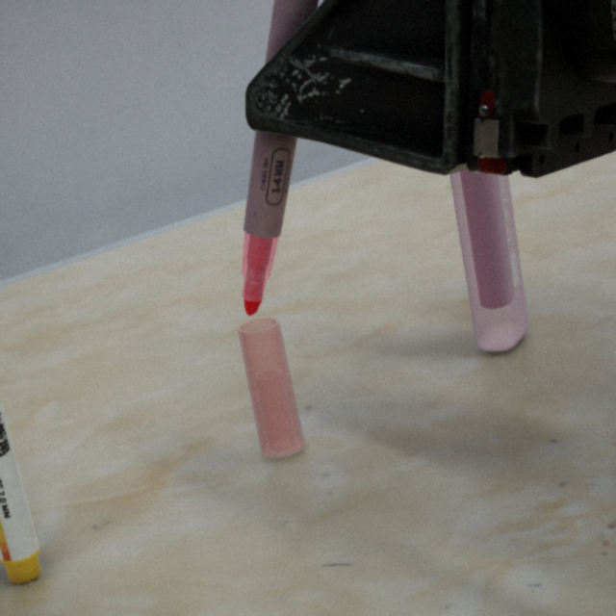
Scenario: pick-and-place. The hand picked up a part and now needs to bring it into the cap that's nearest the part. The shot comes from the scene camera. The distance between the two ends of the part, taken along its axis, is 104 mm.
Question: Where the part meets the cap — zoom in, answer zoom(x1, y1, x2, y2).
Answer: zoom(180, 210, 330, 360)
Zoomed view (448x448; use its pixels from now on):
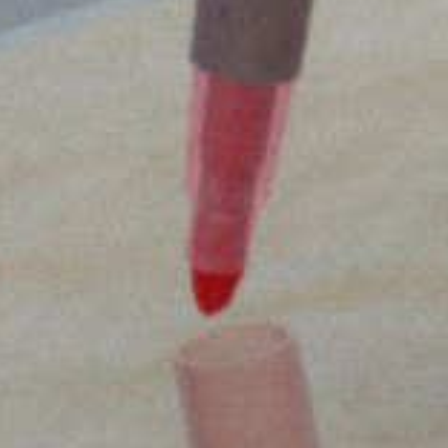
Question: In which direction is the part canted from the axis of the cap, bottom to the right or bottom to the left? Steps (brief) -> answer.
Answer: Bottom at (208,315)
30 mm back along its center line: (251,29)
If it were straight, that would be at (150,27)
The difference has a component of 97.7 px to the right
At about 10.33 px/mm, that's 97.7 / 10.33 = 9.5 mm
Its tail end leans asin(9.5 / 30) = 18° that way, so its bottom points to the left
Final answer: left
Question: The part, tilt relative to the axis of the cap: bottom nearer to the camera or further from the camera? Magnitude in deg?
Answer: 4 degrees further
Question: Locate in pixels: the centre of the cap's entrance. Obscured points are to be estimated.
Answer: (233,343)
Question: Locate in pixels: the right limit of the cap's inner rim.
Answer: (287,332)
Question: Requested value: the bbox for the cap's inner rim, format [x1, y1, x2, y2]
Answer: [180, 323, 287, 363]
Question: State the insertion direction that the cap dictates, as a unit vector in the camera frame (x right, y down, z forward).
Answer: [0.18, 0.93, 0.31]
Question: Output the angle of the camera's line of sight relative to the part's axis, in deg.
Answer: 69
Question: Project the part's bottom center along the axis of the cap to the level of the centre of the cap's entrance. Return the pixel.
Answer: (215,349)
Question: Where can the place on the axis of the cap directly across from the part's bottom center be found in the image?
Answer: (227,309)
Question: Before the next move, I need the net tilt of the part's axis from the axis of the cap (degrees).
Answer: 19
